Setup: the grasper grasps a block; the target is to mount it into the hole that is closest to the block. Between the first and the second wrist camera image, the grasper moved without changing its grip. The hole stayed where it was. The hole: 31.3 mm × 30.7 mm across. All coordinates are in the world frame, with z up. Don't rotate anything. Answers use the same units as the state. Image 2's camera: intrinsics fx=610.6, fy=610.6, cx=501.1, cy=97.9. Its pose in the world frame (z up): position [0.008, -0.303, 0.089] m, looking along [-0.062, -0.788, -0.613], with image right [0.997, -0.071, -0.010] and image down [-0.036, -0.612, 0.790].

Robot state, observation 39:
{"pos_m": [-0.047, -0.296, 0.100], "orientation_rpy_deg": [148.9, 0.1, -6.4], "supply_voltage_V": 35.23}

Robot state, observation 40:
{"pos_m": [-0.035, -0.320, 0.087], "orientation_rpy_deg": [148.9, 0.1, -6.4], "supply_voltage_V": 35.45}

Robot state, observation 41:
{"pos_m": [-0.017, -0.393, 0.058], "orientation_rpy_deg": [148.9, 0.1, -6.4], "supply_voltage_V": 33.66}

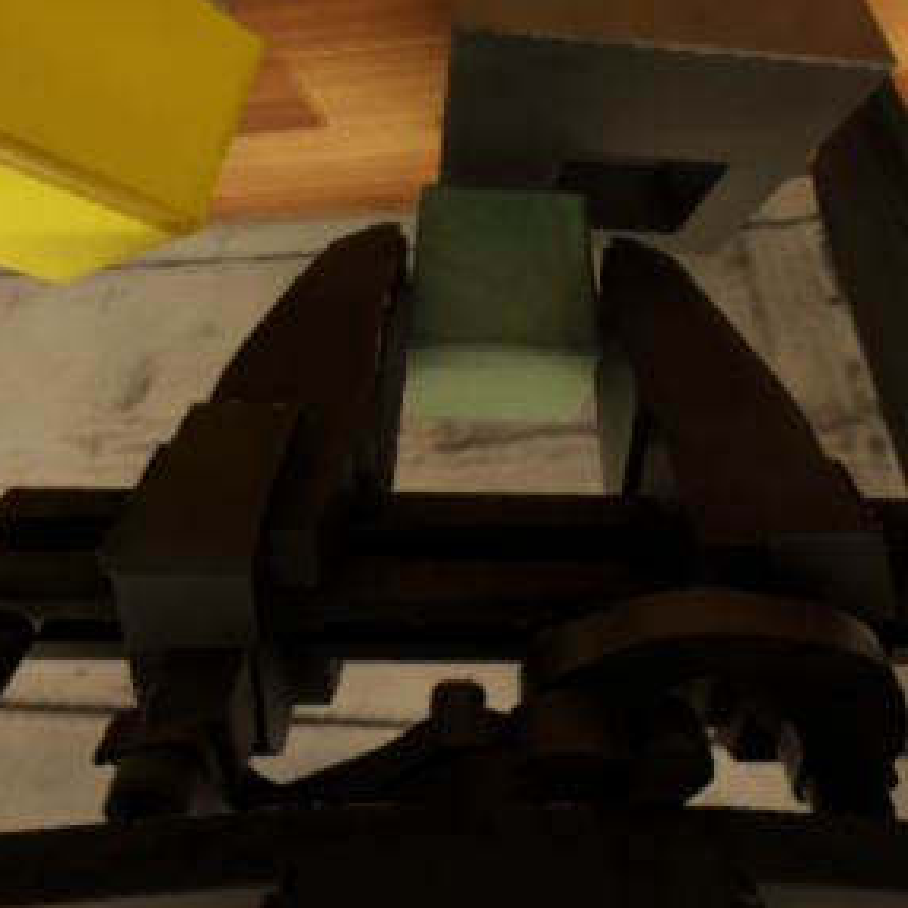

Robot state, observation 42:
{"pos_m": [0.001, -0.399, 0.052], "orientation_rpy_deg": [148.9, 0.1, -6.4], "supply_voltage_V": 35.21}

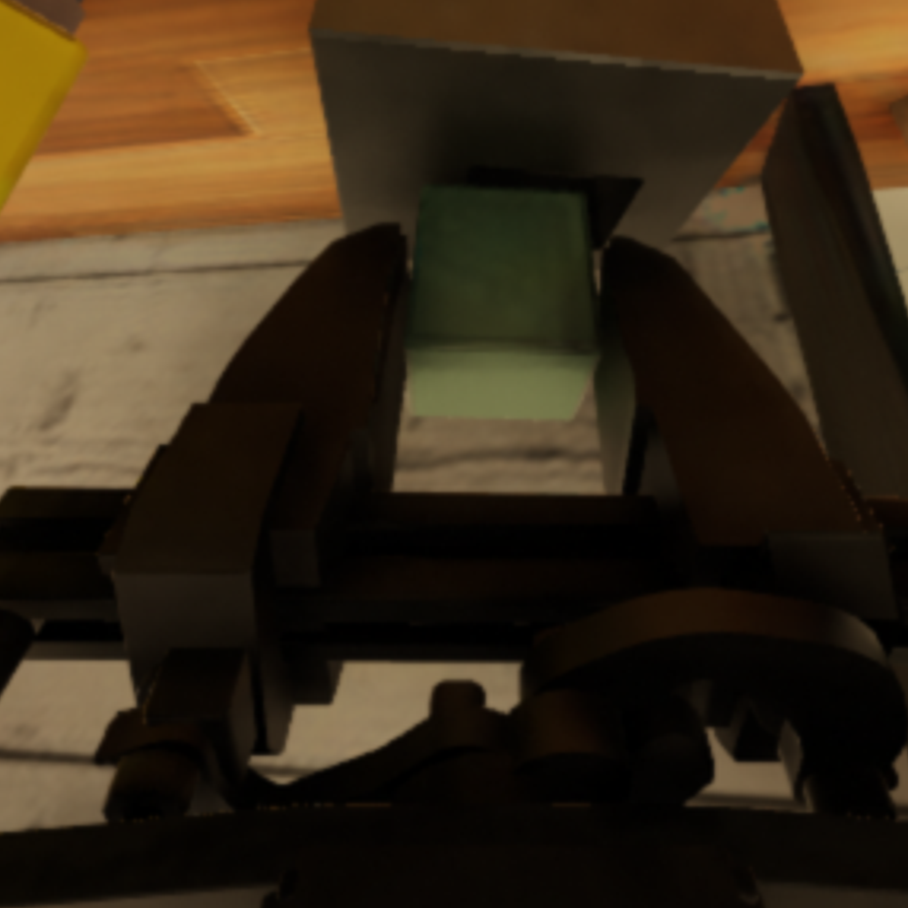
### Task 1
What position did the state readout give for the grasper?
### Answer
[0.001, -0.399, 0.052]
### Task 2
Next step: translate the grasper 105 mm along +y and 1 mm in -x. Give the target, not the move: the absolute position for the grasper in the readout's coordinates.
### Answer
[0.000, -0.294, 0.052]
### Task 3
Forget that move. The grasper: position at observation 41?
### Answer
[-0.017, -0.393, 0.058]
